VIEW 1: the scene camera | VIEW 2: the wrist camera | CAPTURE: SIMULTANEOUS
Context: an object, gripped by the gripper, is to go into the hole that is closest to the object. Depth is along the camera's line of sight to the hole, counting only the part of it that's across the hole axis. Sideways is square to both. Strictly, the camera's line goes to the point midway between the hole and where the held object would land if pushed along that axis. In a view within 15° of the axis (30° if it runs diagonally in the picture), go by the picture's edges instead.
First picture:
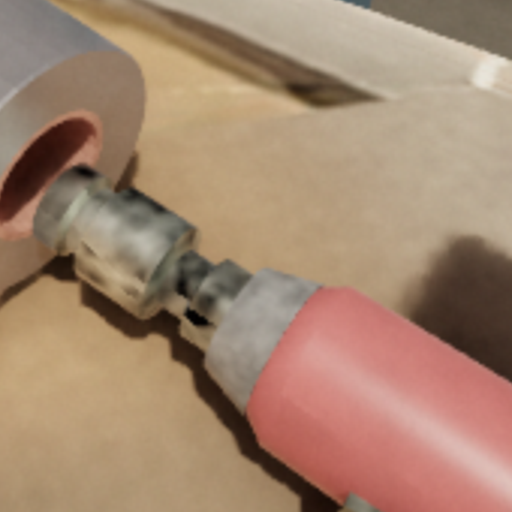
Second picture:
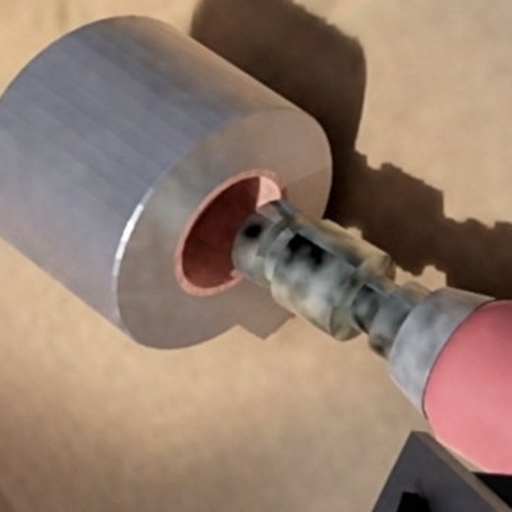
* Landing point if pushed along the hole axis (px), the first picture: (51, 193)

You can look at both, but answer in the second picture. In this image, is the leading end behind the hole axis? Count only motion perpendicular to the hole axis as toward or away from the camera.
Yes

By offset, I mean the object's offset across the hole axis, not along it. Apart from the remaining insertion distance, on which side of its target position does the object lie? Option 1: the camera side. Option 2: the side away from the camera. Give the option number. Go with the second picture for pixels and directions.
2
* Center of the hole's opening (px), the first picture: (49, 175)

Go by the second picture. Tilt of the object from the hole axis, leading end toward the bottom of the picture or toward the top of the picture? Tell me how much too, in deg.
3 deg down
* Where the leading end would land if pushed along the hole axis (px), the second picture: (252, 229)
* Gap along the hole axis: 2 mm
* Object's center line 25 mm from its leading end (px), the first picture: (175, 276)

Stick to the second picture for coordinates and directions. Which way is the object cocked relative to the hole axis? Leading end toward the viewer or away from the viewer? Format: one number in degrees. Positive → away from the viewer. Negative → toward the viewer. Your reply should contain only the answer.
2
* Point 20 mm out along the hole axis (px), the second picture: (318, 293)
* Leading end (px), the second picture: (259, 234)
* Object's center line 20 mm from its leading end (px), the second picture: (345, 287)
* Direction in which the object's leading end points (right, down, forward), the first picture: [-0.83, -0.46, 0.32]
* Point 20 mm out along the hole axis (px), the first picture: (138, 243)
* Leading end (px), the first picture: (58, 198)
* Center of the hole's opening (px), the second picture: (233, 233)

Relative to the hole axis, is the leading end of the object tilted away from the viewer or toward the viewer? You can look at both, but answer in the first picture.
Toward
